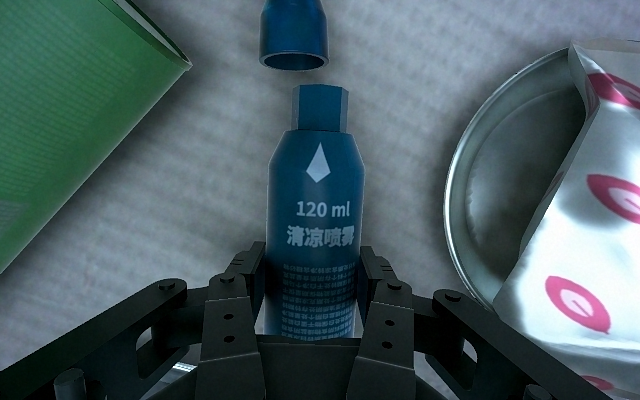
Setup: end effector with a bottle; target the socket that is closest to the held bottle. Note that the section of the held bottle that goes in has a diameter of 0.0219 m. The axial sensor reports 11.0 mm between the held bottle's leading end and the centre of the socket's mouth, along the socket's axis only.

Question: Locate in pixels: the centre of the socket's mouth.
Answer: (294, 62)
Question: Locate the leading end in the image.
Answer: (320, 90)
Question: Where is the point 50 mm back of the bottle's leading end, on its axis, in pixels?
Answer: (314, 206)
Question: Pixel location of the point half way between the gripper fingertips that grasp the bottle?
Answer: (311, 266)
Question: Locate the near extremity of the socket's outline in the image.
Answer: (292, 53)
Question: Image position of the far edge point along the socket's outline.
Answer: (295, 70)
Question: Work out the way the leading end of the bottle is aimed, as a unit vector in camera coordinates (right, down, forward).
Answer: [0.05, -0.99, -0.14]
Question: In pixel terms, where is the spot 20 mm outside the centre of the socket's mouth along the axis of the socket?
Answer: (295, 112)
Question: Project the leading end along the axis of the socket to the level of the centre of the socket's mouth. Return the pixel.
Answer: (320, 62)
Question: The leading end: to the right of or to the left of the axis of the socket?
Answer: right
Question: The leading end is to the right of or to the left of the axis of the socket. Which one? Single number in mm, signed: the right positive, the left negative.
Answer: +11
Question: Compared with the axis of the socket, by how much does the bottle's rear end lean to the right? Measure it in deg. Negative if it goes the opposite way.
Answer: -3
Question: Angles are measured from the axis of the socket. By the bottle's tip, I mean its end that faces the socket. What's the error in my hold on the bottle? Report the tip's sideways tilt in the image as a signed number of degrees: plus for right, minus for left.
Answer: 3°
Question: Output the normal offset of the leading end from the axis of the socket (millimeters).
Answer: 11 mm
